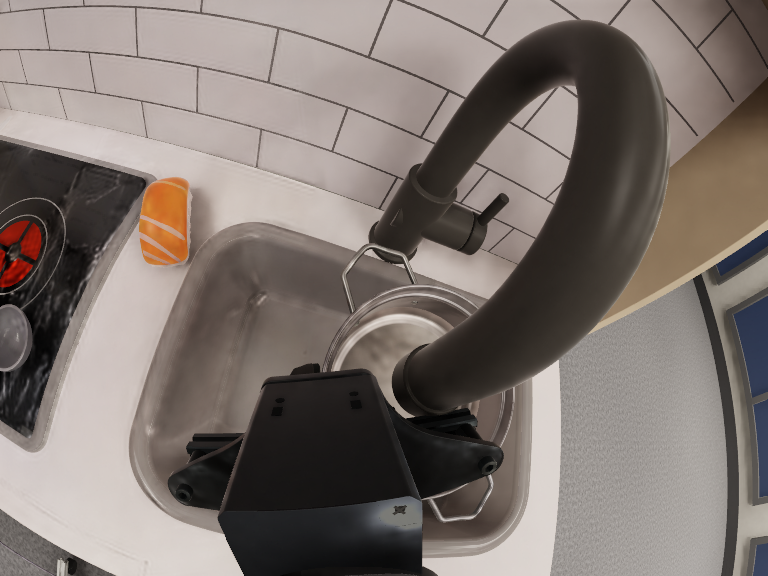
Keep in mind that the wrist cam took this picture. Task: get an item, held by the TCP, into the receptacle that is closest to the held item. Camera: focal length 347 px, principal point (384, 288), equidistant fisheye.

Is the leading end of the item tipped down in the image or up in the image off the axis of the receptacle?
up

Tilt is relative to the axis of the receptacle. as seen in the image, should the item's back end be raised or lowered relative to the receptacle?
it should be raised.

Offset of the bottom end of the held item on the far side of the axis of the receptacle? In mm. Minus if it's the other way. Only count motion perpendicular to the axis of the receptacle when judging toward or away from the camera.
10.1

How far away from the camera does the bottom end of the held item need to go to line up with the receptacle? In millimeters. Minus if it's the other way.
-10.1

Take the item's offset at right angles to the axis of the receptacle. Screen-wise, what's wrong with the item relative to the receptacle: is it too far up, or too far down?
It's too far down on the screen.

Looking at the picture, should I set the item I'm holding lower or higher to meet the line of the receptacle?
higher

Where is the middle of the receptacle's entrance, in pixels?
(372, 395)

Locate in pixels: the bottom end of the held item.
(404, 391)

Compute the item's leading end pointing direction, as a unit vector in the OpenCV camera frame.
[-0.35, 0.25, 0.90]

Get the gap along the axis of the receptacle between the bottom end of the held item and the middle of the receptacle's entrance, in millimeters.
18.5

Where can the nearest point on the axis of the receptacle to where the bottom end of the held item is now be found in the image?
(383, 390)

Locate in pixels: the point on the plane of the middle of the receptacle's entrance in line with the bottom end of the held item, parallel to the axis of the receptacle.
(390, 397)

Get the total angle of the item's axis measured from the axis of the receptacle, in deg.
12
